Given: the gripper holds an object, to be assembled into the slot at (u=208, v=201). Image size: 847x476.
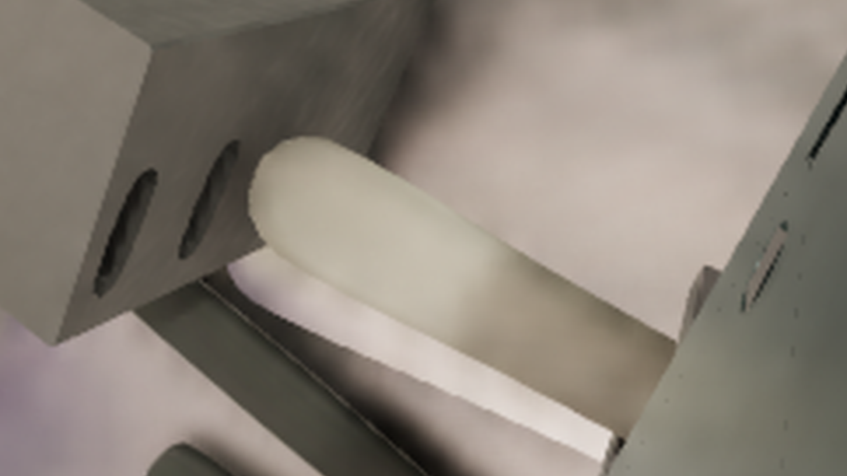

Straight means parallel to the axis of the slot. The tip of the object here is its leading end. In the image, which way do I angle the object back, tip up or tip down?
Tip up
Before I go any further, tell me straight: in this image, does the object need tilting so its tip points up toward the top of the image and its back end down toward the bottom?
Yes
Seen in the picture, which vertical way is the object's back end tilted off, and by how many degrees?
Up, 4.4°
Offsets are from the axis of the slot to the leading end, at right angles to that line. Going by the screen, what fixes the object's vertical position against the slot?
Bring it lower
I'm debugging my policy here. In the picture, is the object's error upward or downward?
Upward
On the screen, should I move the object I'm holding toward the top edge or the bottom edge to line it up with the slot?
bottom
